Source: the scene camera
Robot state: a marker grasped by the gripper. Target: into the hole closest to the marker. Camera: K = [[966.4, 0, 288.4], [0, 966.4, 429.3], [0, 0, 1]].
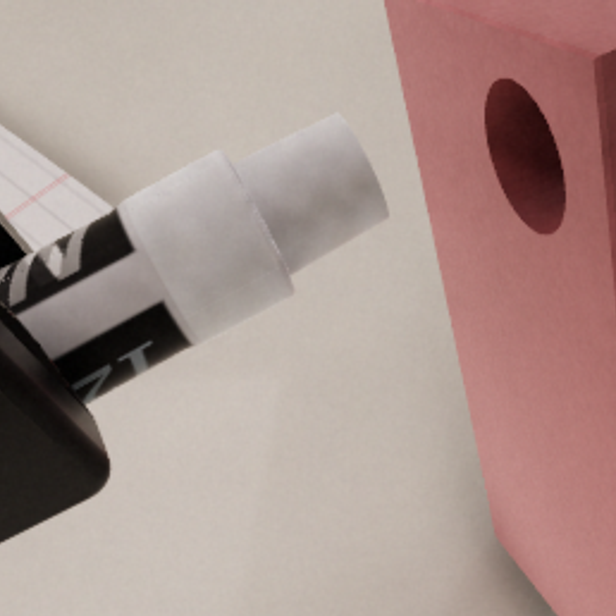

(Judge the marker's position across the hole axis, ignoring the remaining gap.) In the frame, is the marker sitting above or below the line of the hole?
Above
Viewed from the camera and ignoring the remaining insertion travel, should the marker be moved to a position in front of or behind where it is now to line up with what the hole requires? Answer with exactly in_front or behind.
behind
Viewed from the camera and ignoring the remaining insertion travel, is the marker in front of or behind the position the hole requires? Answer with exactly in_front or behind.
in_front
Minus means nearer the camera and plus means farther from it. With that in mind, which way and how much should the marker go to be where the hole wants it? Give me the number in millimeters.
+5.1 mm
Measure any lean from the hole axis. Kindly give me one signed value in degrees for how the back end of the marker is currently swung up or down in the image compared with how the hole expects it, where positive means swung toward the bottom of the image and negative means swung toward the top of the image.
+6.5°
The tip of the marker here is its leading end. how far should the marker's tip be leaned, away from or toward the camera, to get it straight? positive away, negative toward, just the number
+6.1°
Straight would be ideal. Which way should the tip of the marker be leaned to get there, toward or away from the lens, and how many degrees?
Away from the lens, 6.1°
